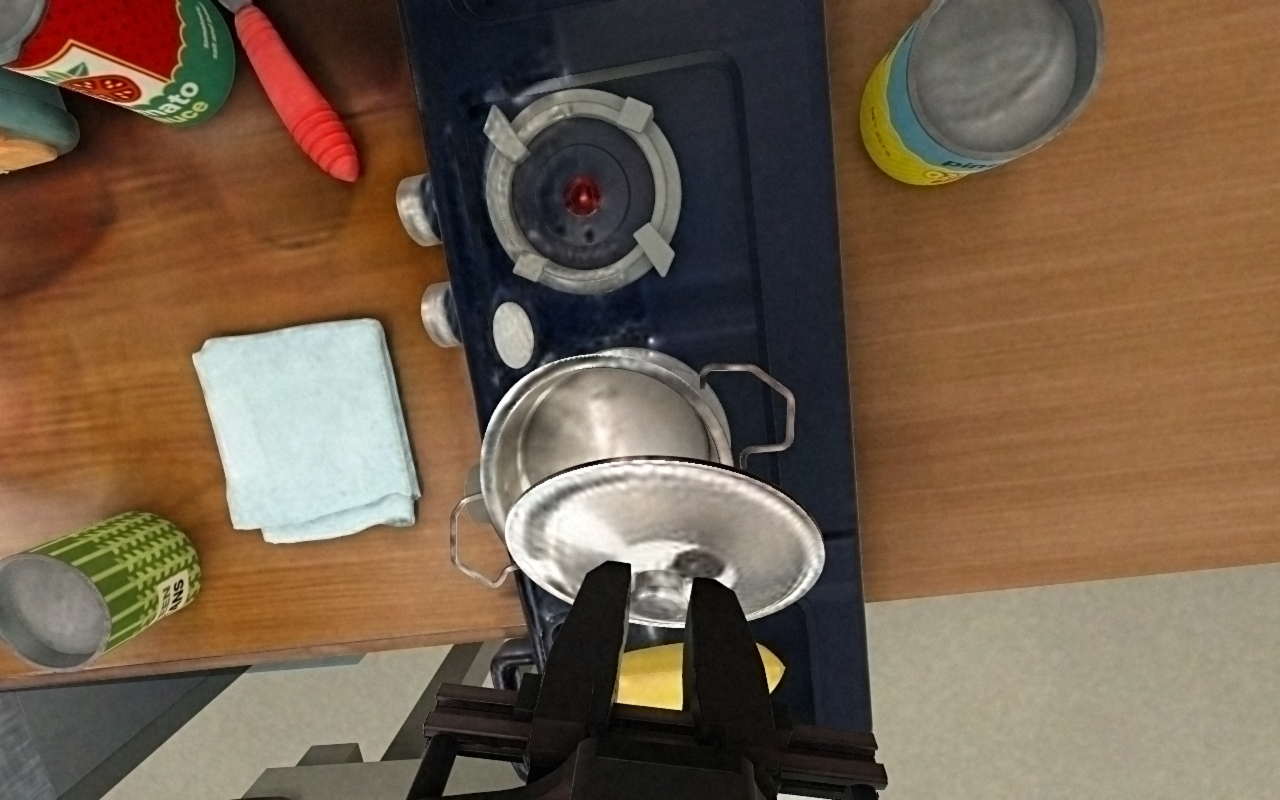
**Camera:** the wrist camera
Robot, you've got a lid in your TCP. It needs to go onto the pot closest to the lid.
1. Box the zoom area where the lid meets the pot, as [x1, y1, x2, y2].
[340, 110, 1030, 800]
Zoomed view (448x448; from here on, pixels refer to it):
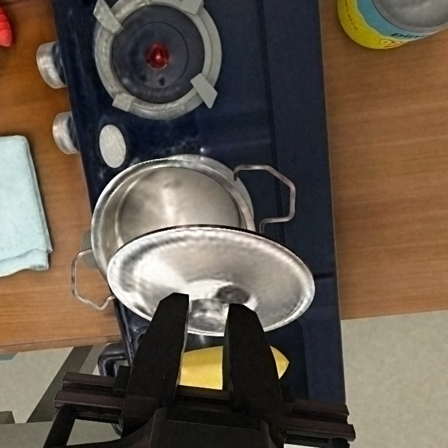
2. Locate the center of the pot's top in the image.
(170, 242)
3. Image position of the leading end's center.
(209, 288)
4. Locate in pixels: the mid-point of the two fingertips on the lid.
(206, 312)
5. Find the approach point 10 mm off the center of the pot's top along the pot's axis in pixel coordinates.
(168, 249)
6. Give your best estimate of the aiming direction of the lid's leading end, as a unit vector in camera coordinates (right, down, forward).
[0.09, -0.70, 0.71]
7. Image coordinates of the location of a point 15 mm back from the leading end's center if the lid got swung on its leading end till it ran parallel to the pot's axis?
(208, 305)
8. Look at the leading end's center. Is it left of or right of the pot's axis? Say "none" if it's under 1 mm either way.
Right
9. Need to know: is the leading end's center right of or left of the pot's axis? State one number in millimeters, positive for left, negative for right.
-24.0
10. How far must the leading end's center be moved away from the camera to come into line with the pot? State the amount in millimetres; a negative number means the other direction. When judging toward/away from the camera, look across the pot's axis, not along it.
-6.7
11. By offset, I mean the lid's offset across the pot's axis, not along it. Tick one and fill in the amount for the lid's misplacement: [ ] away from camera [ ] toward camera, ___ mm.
Away from camera, 6.7 mm
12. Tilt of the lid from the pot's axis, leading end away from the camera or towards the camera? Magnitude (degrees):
Towards, 32.5°
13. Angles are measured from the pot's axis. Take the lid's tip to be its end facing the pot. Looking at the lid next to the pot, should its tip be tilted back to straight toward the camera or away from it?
Its tip should be tilted back away from the camera.
